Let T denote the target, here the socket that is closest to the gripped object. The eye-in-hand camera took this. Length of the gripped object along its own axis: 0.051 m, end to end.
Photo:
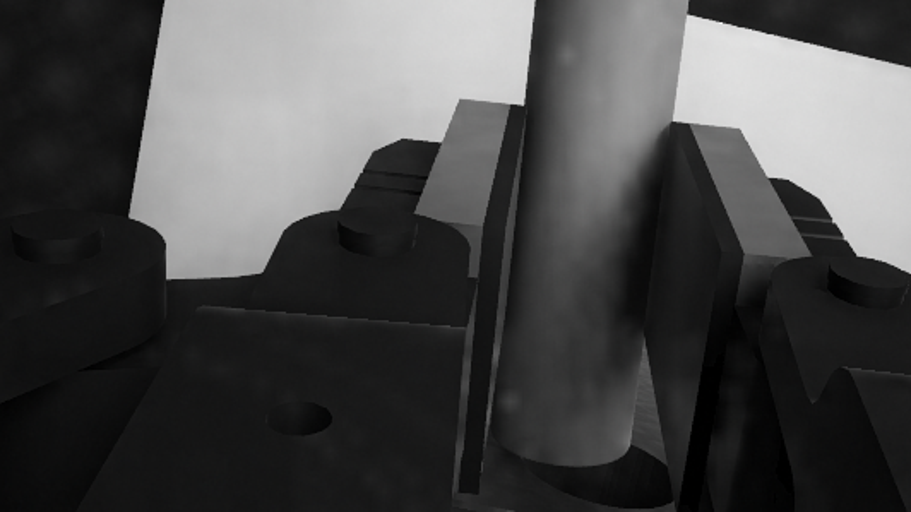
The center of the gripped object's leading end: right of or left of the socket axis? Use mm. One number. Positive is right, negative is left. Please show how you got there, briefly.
Leading end at (559, 440), socket at (599, 466)
Gap along the axis ≈ 1.6 mm
Pushed straight in, it lands at (556, 454)
Its miss has a component of 45.6 px left
Scale that way ≈ 9.38 px/mm
Offset = 45.6 / 9.38 = 4.9 mm
So: -4.9

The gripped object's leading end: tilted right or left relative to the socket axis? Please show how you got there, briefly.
Leading end at (559, 440)
30 mm back along its center line: (592, 166)
If it were straight, that would be at (625, 171)
The difference has a component of 33.3 px left
At about 9.83 px/mm, that's 33.3 / 9.83 = 3.4 mm
Its tail end leans asin(3.4 / 30) = 7° that way, so its leading end points right
So: Right

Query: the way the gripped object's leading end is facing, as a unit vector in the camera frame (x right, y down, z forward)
[-0.11, 0.97, 0.20]

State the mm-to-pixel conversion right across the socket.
9.4
